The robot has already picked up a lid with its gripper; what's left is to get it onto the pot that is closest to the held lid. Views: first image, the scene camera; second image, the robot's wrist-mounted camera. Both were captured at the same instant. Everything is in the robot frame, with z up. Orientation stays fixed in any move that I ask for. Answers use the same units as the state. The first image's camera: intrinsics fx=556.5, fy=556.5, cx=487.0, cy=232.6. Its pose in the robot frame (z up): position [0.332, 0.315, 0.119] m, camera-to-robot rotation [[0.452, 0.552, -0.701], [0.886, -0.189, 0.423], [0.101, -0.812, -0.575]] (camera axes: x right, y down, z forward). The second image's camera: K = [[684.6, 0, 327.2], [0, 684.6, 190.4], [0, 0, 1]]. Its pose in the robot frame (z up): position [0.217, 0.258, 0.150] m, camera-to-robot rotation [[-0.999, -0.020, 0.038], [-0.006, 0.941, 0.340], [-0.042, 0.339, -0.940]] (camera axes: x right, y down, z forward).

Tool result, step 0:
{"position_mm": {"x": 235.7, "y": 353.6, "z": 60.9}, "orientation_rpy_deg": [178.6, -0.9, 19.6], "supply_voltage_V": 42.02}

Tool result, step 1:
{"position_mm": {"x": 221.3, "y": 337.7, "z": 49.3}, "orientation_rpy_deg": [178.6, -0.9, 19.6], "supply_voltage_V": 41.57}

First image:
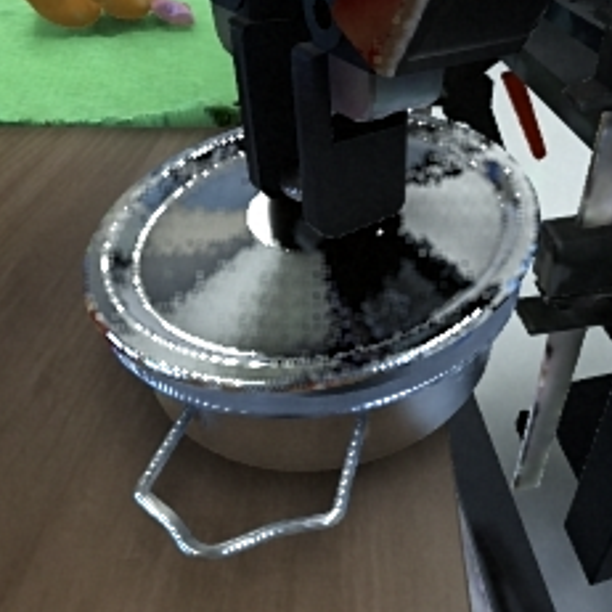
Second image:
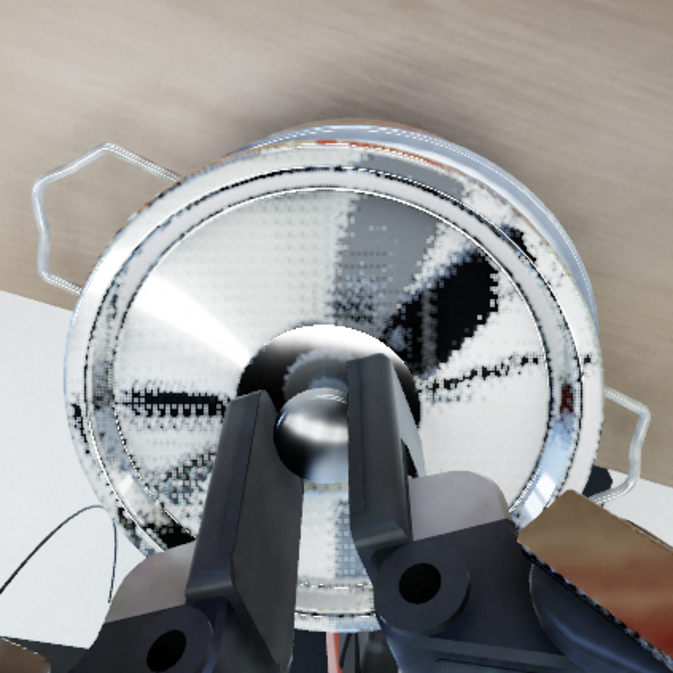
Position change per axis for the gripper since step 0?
{"x": -14.4, "y": -15.9, "z": -11.6}

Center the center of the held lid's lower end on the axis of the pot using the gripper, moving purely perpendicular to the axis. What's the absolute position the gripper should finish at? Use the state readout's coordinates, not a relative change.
{"x": 217.2, "y": 337.6, "z": 49.3}

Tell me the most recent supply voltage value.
41.57 V
